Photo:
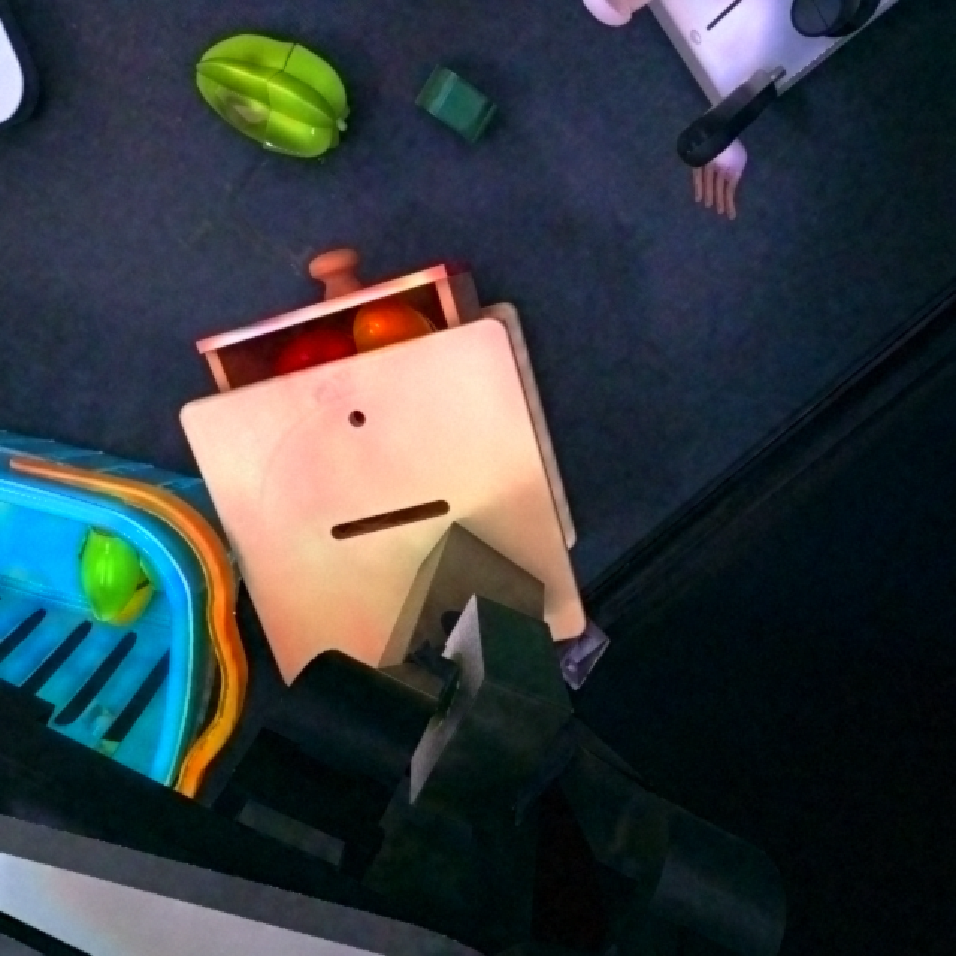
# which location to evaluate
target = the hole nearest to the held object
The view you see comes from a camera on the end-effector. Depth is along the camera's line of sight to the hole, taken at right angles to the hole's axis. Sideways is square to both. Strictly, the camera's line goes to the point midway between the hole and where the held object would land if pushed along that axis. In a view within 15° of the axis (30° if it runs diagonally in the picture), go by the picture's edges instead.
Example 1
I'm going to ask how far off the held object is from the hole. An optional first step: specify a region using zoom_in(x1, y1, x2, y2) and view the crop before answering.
zoom_in(320, 580, 670, 930)
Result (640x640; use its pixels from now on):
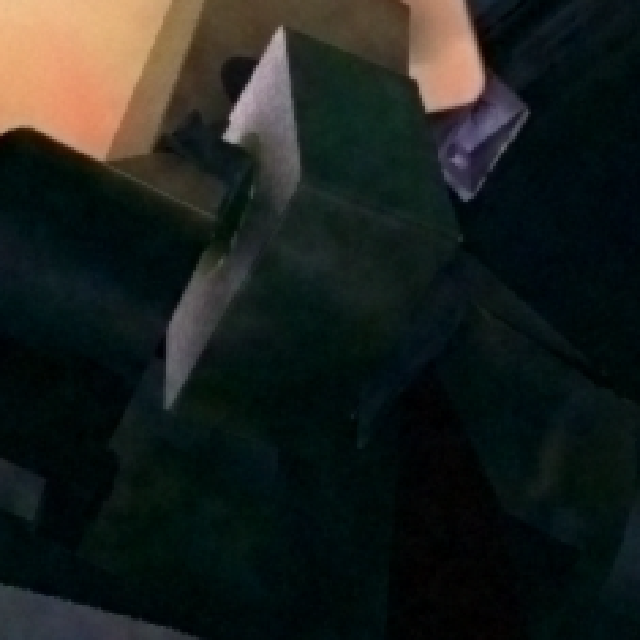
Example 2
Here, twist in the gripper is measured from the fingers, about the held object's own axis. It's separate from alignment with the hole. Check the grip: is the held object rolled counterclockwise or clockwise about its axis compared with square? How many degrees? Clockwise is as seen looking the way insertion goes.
10° counterclockwise
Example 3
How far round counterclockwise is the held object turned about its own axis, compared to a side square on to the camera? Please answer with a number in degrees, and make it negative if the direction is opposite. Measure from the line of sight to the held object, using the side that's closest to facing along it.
+22
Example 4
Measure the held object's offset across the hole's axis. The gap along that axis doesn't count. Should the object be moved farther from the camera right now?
Yes
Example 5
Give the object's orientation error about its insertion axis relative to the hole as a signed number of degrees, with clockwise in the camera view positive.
-9°
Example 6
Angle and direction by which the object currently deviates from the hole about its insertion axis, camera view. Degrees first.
9° counterclockwise
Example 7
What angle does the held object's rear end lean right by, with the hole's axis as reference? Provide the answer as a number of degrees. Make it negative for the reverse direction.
-9
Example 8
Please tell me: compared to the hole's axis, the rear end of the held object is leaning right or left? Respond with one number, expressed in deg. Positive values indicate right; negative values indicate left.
-9
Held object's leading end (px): (238, 336)
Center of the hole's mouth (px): (218, 350)
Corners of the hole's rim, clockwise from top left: (173, 221), (299, 304), (271, 506), (116, 408)
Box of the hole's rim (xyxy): [116, 221, 299, 506]
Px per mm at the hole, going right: 7.4
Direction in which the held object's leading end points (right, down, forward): [-0.45, 0.85, 0.28]
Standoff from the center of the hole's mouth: 5.5 mm
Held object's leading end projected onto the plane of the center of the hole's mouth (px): (216, 362)
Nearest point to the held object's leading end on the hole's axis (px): (240, 325)
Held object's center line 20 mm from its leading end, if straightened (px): (323, 238)
